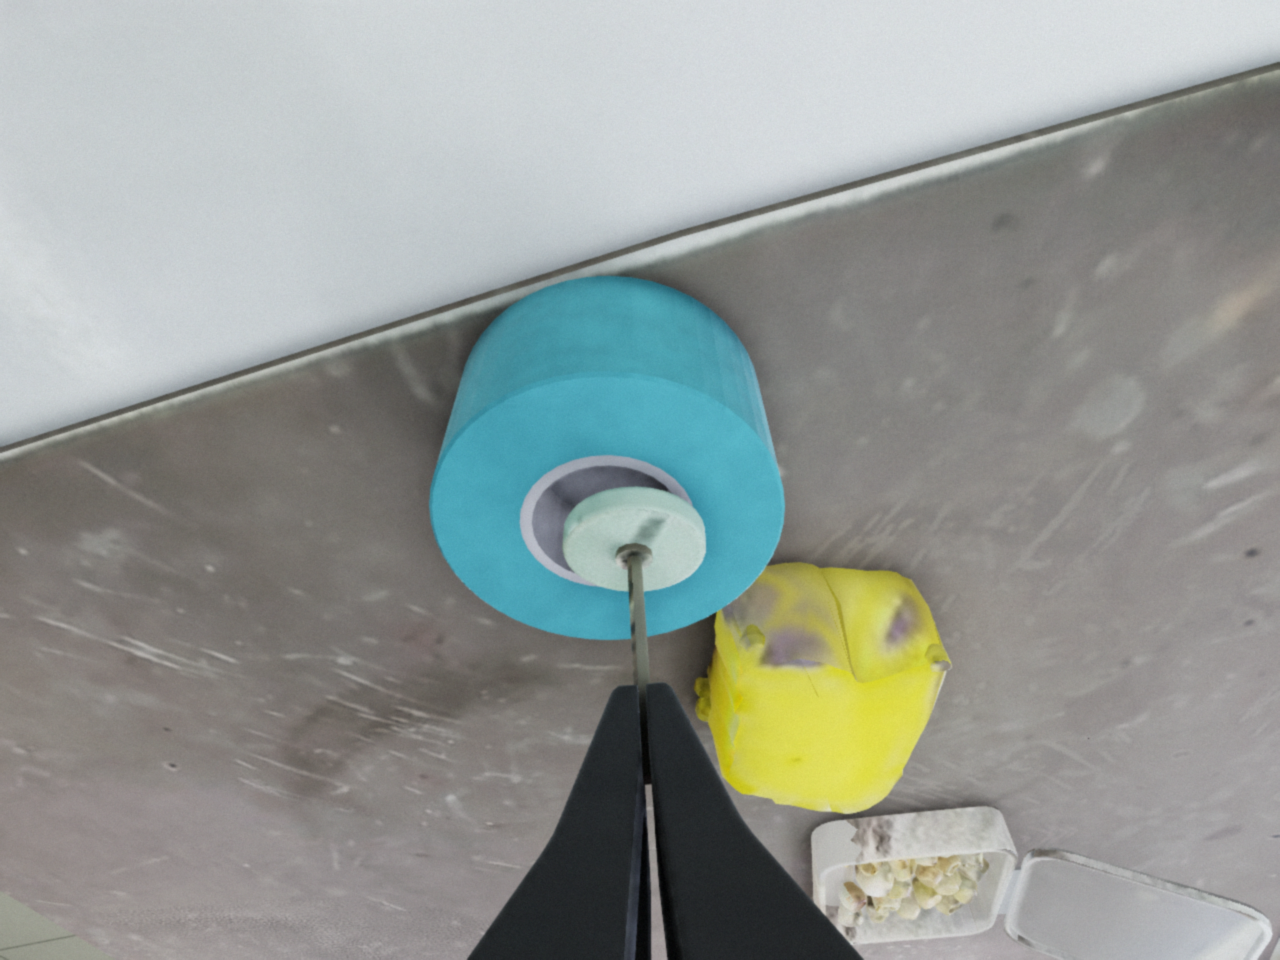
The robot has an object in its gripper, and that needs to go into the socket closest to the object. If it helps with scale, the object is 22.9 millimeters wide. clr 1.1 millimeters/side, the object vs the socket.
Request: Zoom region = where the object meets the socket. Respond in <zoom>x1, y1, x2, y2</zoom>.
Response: <zoom>460, 270, 890, 700</zoom>
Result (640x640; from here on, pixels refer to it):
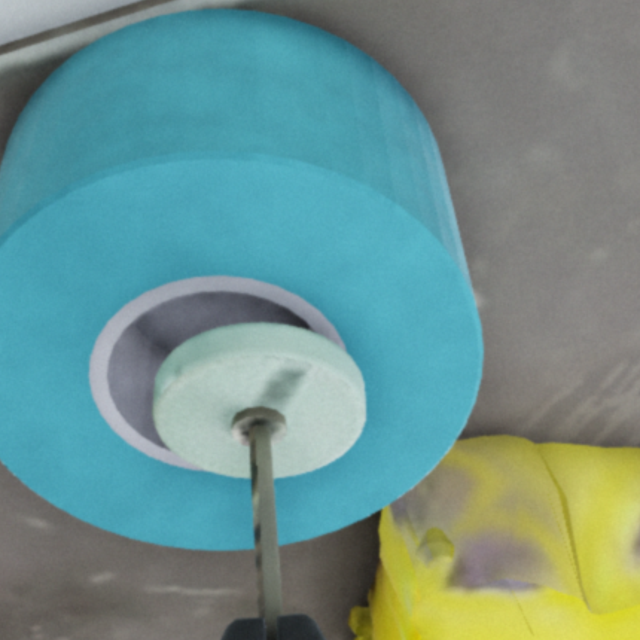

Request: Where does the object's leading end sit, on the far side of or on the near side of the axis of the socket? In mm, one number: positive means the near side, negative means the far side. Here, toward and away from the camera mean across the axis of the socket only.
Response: 1.5

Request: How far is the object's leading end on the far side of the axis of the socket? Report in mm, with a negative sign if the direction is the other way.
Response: -1.5

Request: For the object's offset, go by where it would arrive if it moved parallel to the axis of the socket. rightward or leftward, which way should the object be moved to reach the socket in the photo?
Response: leftward

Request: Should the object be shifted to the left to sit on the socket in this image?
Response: Yes

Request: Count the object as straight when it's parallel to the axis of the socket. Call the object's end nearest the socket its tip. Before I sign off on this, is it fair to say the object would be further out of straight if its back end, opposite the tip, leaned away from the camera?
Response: Yes

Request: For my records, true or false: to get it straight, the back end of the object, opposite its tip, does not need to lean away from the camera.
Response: True

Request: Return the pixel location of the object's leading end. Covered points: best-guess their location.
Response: (259, 387)

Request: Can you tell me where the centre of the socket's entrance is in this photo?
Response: (220, 380)

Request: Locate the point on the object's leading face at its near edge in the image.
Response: (260, 318)

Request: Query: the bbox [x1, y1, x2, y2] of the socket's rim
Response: [106, 290, 332, 460]

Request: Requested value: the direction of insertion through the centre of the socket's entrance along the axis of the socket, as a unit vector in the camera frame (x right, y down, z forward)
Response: [-0.02, -0.62, 0.78]

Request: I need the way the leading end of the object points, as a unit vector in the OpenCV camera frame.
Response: [0.00, -0.76, 0.65]

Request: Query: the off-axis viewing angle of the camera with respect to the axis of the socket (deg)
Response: 42

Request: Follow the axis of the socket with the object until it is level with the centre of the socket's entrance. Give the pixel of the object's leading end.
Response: (259, 370)

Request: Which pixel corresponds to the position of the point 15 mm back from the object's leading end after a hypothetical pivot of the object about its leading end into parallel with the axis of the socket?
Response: (260, 487)

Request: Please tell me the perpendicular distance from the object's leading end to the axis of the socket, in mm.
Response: 4.6

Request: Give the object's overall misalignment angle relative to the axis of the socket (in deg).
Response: 11
